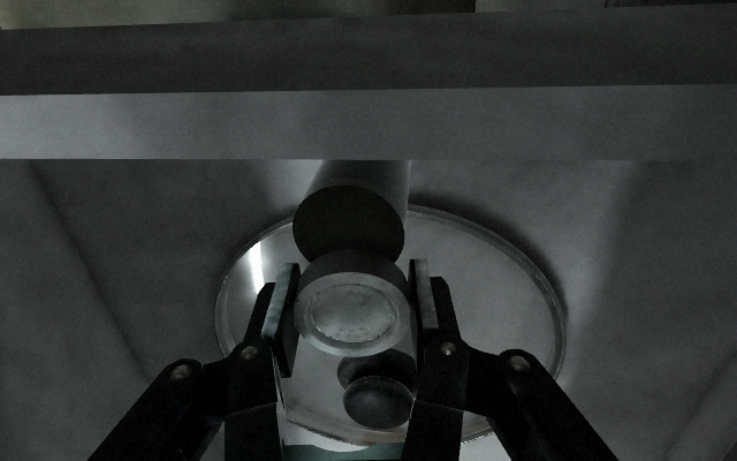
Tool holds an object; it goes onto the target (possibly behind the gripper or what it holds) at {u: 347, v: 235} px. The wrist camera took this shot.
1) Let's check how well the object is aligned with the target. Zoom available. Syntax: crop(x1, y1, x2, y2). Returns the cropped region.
crop(220, 80, 530, 390)
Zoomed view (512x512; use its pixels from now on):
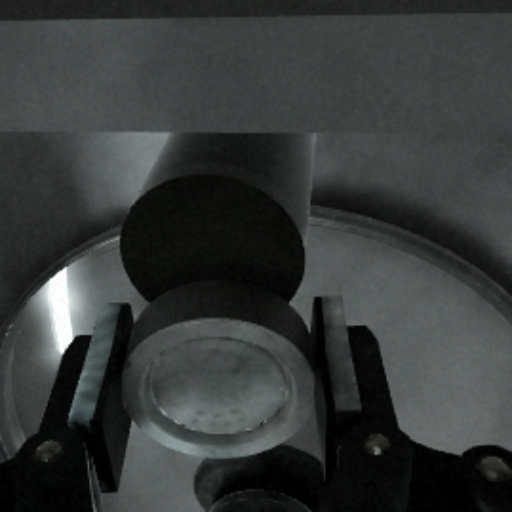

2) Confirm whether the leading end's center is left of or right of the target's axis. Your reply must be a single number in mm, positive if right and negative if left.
6.7

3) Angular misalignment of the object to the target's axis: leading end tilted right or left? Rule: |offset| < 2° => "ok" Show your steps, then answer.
Leading end at (221, 352)
10 mm back along its center line: (219, 385)
If it were straight, that would be at (214, 384)
The difference has a component of 4.8 px right
At about 4.75 px/mm, that's 4.8 / 4.75 = 1.0 mm
Its tail end leans asin(1.0 / 10) = 6° that way, so its leading end points left
So: Left

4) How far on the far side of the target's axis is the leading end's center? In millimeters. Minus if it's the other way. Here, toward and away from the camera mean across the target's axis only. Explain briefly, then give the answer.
Leading end at (221, 352), target at (211, 257)
Gap along the axis ≈ 7.9 mm
Pushed straight on, it lands at (225, 329)
Its miss has a component of 66.6 px away from the camera
Scale that way ≈ 3.51 px/mm
Offset = 66.6 / 3.51 = 19.0 mm
So: 19.0
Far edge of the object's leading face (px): (205, 413)
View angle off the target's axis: 35°
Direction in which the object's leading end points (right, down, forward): [0.01, -0.57, 0.82]
